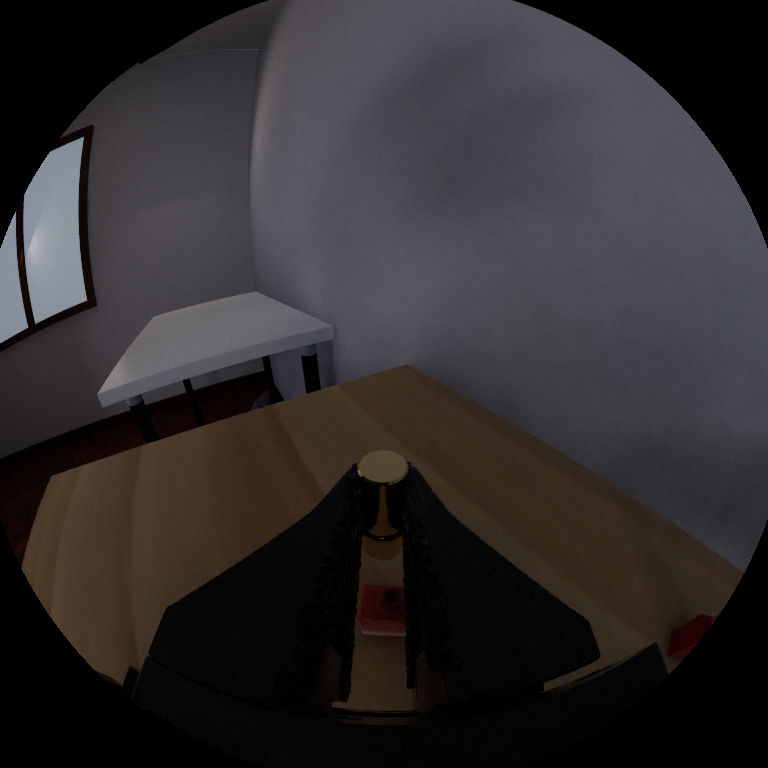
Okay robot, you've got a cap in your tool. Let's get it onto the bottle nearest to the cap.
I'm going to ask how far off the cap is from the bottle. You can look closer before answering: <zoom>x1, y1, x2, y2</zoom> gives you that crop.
<zoom>290, 470, 460, 640</zoom>
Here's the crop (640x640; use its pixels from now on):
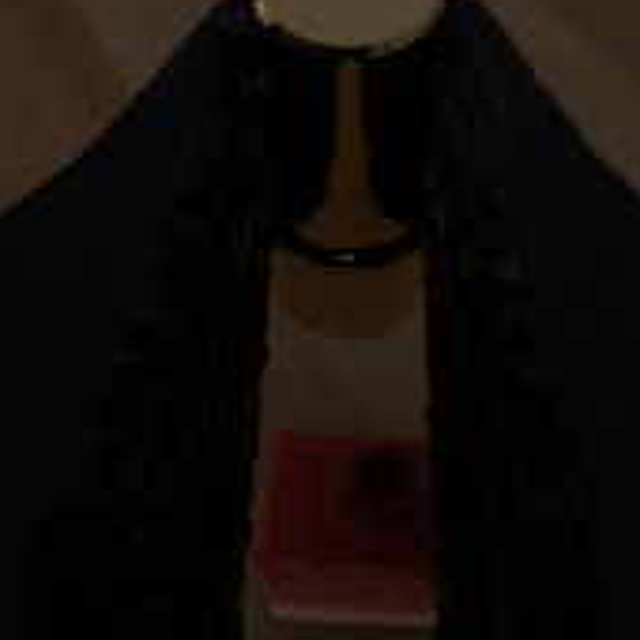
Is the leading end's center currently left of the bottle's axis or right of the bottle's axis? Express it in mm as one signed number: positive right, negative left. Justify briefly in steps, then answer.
Leading end at (351, 272), bottle at (382, 479)
Gap along the axis ≈ 34.7 mm
Pushed straight on, it lands at (352, 395)
Its miss has a component of 31.1 px left
Scale that way ≈ 7.89 px/mm
Offset = 31.1 / 7.89 = 3.9 mm
=> -3.9
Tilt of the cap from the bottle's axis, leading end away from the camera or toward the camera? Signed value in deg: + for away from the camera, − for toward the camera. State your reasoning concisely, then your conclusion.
Leading end at (351, 272)
30 mm back along its center line: (350, 95)
If it were straight, that would be at (349, 100)
The difference has a component of 5.4 px away from the camera
At about 8.79 px/mm, that's 5.4 / 8.79 = 0.6 mm
Its top leans asin(0.6 / 30) = 1° that way, so its leading end points toward the camera
=> -1
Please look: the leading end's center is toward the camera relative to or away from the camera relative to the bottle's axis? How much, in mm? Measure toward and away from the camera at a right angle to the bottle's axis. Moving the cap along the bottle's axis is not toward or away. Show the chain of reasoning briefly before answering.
Leading end at (351, 272), bottle at (382, 479)
Gap along the axis ≈ 34.7 mm
Pushed straight on, it lands at (352, 395)
Its miss has a component of 83.3 px away from the camera
Scale that way ≈ 6.75 px/mm
Offset = 83.3 / 6.75 = 12.3 mm
=> 12.3 mm away
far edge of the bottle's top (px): (382, 443)
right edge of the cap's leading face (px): (432, 272)
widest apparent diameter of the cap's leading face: 163 px
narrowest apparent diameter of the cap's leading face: 131 px
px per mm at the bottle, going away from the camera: 6.9
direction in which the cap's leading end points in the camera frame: [0.00, 0.89, 0.45]
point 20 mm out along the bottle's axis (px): (385, 425)
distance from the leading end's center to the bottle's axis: 13.0 mm
